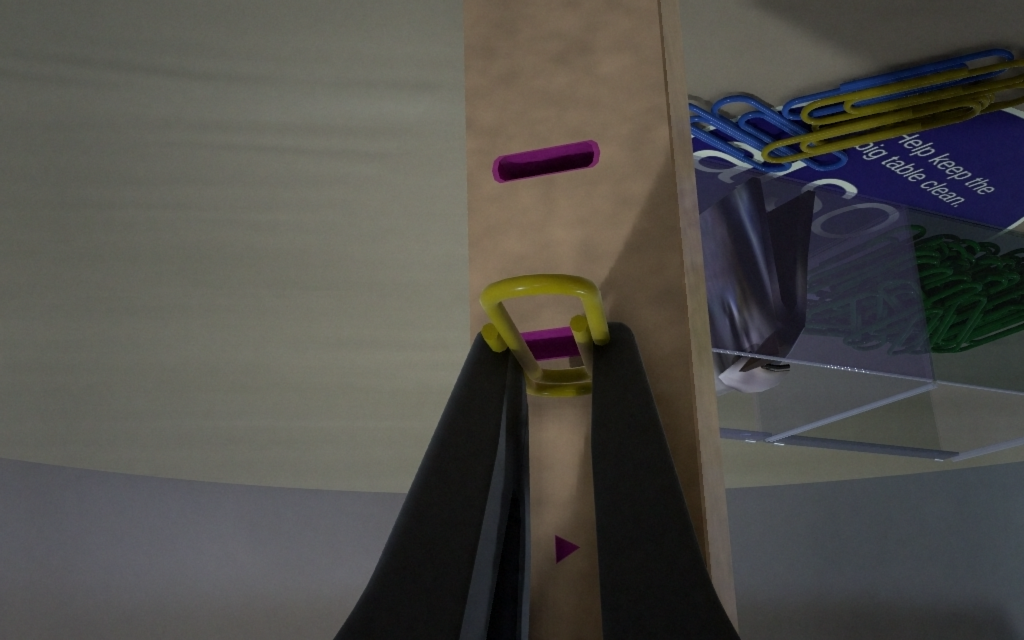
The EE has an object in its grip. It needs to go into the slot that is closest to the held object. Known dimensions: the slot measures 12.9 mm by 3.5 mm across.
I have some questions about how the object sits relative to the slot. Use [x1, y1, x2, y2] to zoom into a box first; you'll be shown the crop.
[310, 130, 700, 520]
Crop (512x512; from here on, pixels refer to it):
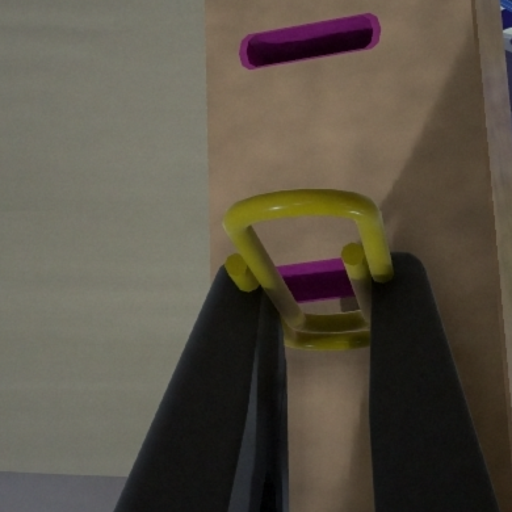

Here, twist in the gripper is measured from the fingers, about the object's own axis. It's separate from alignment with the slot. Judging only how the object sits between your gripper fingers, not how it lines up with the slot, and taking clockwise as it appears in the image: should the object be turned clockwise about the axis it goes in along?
Yes

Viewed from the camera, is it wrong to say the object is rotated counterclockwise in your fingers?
No

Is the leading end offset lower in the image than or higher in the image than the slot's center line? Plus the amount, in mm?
6.6 mm lower

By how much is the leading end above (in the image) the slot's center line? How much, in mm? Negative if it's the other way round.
-6.6

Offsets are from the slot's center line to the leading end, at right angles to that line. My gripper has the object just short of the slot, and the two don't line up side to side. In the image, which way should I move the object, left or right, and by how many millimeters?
Left, 2.8 mm

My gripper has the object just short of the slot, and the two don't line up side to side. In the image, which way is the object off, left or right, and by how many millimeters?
Right, 2.8 mm

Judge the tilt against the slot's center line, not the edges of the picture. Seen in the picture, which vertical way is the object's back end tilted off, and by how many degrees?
Down, 6°

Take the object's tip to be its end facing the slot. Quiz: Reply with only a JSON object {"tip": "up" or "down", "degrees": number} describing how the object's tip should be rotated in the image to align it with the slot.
{"tip": "down", "degrees": 6}

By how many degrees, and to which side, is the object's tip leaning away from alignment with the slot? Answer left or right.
10 degrees, left

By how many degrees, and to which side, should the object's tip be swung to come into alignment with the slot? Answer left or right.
10 degrees, right
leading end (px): [345, 342]
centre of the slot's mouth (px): [320, 280]
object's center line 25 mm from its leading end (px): [320, 288]
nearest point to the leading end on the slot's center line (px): [314, 274]
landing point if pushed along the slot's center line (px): [351, 347]
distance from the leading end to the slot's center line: 7.1 mm
